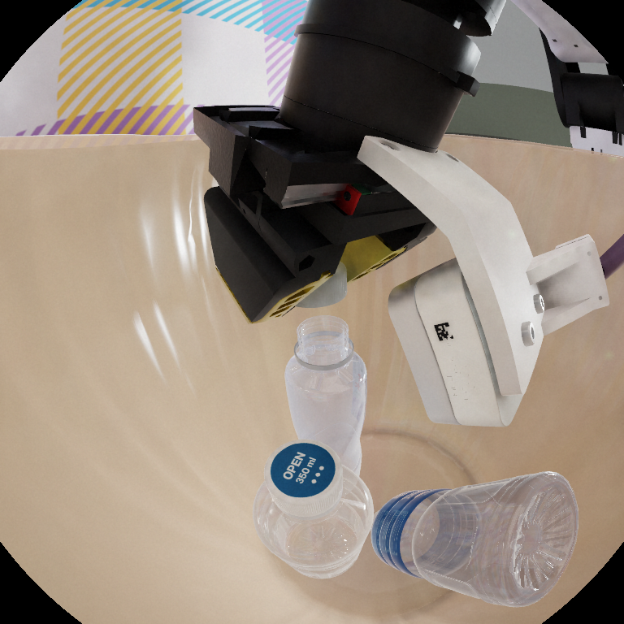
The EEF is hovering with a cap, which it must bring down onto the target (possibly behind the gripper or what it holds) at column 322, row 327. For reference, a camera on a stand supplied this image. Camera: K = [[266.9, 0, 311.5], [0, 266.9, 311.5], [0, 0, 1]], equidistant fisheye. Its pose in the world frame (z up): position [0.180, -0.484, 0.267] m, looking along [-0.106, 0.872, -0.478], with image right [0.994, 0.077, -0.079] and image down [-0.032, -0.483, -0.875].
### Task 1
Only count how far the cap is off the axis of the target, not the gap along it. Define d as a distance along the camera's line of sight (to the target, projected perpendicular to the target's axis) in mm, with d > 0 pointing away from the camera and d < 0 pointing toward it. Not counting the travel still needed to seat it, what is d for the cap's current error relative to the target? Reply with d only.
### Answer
4.5
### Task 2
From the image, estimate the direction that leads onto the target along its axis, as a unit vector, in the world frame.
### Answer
[0.00, 0.00, -1.00]
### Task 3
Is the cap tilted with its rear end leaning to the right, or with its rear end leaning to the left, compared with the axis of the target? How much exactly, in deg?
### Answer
Right, 1°
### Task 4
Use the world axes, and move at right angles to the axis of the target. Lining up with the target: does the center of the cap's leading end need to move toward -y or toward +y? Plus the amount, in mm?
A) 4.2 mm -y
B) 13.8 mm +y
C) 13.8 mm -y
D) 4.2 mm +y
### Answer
A
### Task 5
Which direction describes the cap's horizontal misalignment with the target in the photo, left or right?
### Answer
Left
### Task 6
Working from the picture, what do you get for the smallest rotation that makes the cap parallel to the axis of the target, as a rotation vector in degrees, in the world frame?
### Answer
[0, -1, 0]
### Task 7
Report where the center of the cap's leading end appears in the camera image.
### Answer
(314, 292)
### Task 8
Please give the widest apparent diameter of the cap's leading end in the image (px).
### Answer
66 px
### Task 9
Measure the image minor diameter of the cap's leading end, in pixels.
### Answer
27 px
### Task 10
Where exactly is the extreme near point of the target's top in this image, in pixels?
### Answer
(323, 342)
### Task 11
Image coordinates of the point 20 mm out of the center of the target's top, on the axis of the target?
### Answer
(320, 294)
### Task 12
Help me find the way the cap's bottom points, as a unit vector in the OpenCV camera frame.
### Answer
[0.07, 0.88, 0.48]
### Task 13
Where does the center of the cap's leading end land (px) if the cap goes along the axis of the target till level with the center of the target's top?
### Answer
(316, 323)
